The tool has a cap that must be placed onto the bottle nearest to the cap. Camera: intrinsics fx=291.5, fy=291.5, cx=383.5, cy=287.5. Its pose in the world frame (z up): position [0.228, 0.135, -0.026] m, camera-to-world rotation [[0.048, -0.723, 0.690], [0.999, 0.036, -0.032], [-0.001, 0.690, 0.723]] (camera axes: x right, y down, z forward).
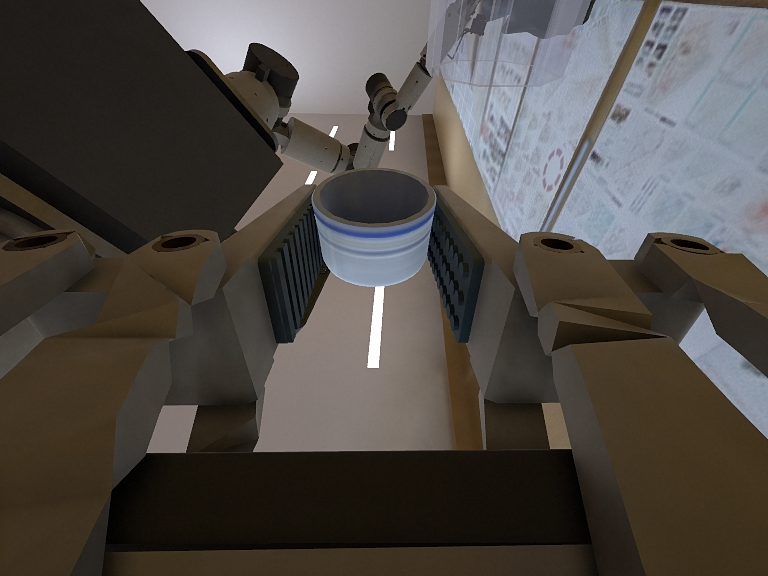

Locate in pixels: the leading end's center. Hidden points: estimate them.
(374, 193)

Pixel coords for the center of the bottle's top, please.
(490, 71)

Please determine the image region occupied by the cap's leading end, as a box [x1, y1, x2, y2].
[311, 167, 436, 228]

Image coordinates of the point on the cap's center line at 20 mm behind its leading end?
(375, 251)

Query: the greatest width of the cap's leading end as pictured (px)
125 px

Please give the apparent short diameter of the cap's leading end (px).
61 px

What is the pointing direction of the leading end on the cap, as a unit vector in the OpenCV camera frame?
[0.01, -0.70, -0.71]

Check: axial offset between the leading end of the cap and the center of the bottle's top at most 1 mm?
no

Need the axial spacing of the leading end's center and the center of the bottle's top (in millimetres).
26.7 mm

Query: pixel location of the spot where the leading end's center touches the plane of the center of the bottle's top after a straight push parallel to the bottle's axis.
(371, 73)

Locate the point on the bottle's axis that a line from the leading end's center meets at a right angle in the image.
(465, 189)

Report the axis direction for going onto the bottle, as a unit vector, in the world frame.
[0.00, 0.00, -1.00]

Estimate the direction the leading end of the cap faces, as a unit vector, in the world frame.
[0.02, 0.01, -1.00]

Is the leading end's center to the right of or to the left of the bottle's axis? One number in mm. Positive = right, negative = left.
-24.8

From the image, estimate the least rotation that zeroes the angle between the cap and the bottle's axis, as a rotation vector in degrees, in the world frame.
[-1, 1, 0]

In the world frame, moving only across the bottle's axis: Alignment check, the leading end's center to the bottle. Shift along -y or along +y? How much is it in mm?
+y, 25.2 mm

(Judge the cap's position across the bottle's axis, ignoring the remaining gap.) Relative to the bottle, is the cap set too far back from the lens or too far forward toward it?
Too far forward toward the lens, 5.8 mm.

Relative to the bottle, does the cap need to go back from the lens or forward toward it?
Back from the lens, 5.8 mm.

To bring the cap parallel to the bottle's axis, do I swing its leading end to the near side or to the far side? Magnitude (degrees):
near side, 1°

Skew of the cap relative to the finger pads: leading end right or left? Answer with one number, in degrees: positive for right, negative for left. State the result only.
0
